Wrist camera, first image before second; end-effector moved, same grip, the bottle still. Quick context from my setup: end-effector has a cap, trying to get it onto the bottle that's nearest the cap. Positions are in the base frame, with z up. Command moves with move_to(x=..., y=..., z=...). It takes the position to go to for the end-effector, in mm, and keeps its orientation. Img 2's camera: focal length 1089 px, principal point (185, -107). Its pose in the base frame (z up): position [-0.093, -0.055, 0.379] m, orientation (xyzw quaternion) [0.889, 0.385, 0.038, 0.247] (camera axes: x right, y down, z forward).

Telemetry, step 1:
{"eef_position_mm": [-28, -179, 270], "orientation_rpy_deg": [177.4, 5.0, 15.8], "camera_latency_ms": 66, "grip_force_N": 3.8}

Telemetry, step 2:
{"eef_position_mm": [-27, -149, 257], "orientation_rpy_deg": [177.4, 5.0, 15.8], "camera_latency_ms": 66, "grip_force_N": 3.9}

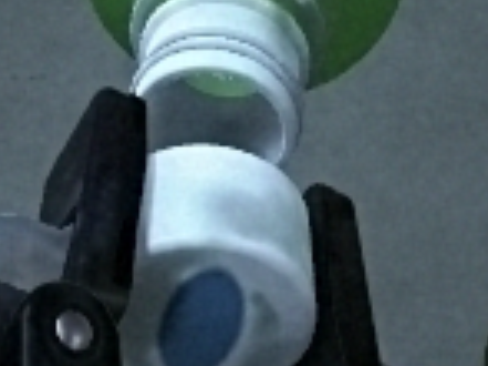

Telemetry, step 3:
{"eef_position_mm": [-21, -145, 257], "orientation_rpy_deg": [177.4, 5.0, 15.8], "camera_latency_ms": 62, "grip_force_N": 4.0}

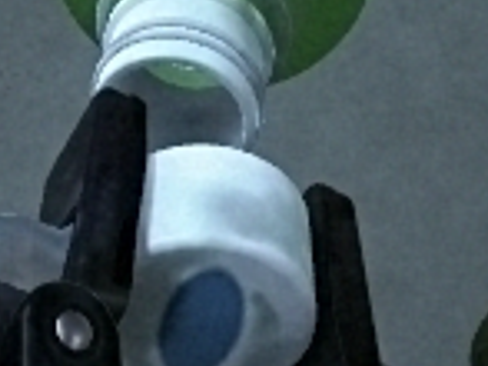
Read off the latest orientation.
[177.4, 5.0, 15.8]
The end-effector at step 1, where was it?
[-28, -179, 270]
